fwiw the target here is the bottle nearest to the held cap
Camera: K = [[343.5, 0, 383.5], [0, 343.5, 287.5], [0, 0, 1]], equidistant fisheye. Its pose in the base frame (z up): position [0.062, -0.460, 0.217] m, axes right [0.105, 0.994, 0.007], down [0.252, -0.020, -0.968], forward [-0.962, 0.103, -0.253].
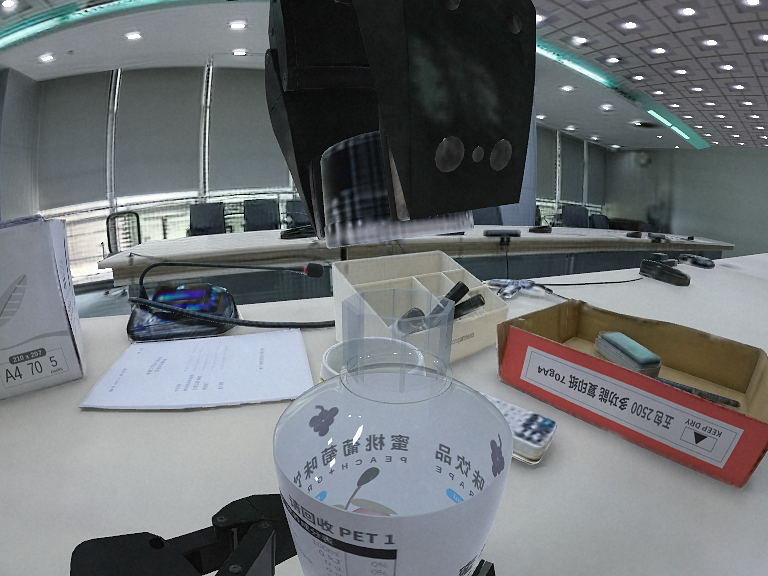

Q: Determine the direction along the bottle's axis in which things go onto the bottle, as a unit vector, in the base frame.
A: [0.00, 0.00, -1.00]

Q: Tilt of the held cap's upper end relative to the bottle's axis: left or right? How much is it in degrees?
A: Left, 8 deg

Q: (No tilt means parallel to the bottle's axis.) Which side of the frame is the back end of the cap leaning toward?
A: Left

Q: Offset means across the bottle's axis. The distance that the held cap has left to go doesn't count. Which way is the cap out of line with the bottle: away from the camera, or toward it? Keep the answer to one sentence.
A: It is out of line toward the camera.

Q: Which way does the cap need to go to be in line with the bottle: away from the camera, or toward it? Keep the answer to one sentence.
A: It needs to go away from the camera.

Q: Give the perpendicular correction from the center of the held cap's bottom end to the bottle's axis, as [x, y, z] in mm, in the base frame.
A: [-2.1, 0.3, 0.0]

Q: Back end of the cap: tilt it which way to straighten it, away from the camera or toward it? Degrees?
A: Toward the camera, 7°

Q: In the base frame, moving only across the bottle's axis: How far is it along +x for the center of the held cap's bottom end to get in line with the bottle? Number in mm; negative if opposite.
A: -2.1
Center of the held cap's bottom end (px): [400, 238]
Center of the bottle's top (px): [399, 301]
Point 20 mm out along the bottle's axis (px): [401, 213]
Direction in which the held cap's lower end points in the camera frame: [0.13, 0.98, 0.13]
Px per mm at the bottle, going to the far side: 1.3
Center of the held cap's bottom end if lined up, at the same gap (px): [400, 237]
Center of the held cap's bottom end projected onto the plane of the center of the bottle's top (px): [399, 303]
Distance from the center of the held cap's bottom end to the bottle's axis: 2.1 mm
